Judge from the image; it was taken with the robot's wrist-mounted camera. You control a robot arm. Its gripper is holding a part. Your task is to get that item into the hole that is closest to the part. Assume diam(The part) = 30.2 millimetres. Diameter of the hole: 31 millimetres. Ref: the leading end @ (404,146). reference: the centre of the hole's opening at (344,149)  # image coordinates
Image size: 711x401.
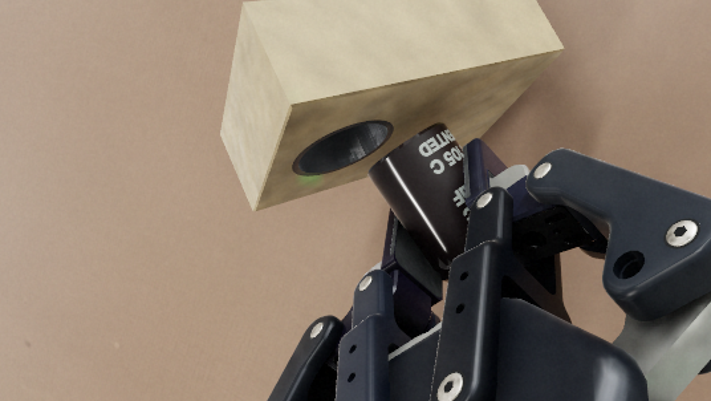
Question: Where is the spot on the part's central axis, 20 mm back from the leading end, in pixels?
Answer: (439,197)
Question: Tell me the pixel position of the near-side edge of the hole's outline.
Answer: (334,134)
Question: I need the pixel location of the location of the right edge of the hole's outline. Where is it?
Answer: (387,129)
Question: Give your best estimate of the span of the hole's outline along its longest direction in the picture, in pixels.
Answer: 96
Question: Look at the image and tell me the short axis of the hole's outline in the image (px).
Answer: 33
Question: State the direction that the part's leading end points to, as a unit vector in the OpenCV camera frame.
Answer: [-0.57, -0.82, -0.03]
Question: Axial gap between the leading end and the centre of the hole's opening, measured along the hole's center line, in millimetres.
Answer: 8.5 mm
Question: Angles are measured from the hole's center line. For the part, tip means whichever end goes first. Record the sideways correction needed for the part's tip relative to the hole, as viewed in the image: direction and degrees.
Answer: Right, 9°
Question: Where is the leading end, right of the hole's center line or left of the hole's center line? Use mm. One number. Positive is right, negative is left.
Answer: 18.0
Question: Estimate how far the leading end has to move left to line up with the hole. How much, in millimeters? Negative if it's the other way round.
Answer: 18.0
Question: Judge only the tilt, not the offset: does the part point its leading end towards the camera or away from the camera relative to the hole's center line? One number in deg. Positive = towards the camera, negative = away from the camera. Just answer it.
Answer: 12
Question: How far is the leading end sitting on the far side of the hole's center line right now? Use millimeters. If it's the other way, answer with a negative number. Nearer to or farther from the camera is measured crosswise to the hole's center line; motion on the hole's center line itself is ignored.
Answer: -1.2
